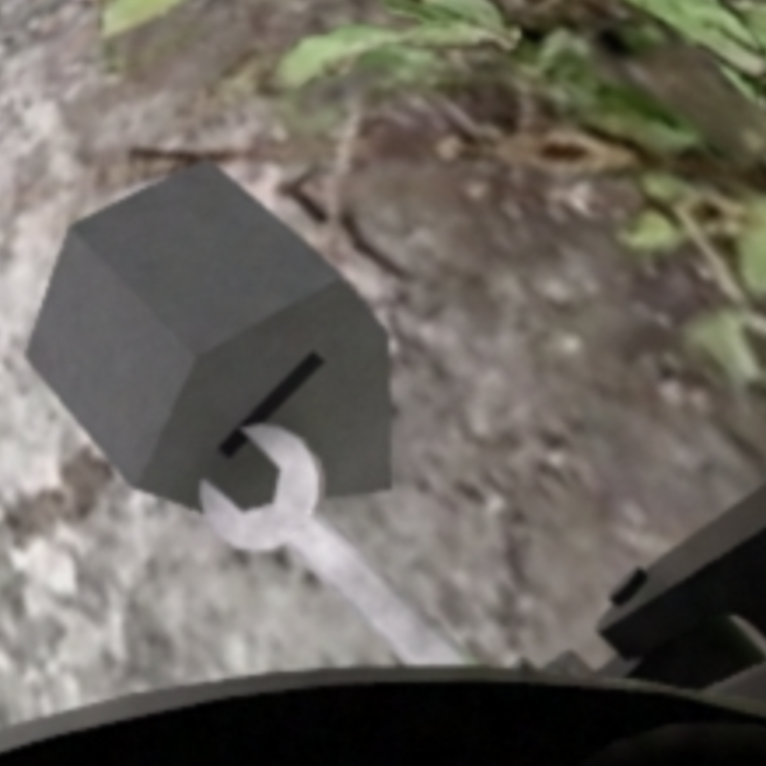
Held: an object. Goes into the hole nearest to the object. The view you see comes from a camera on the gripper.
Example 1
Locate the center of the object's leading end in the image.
(224, 452)
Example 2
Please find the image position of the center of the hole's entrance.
(269, 406)
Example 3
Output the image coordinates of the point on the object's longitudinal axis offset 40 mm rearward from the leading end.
(380, 603)
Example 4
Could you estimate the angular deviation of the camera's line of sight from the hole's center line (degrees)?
62 degrees
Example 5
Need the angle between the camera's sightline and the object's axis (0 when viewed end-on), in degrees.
66 degrees
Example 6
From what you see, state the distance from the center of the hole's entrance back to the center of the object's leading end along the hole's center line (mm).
1 mm
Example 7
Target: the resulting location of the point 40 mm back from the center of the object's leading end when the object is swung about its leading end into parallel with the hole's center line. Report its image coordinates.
(366, 612)
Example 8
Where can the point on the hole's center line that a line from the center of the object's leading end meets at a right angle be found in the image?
(273, 409)
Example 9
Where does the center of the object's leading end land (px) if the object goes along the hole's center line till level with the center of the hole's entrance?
(220, 448)
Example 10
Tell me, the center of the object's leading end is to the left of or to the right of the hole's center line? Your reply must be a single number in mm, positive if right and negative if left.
-12
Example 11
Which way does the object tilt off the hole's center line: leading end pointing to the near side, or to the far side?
Near side
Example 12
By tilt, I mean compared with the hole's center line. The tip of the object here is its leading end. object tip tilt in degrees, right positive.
-4
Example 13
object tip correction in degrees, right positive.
4
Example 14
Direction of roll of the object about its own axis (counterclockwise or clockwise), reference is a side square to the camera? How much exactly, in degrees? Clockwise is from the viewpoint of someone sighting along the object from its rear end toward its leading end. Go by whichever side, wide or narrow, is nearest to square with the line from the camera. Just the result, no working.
Counterclockwise, 12 degrees
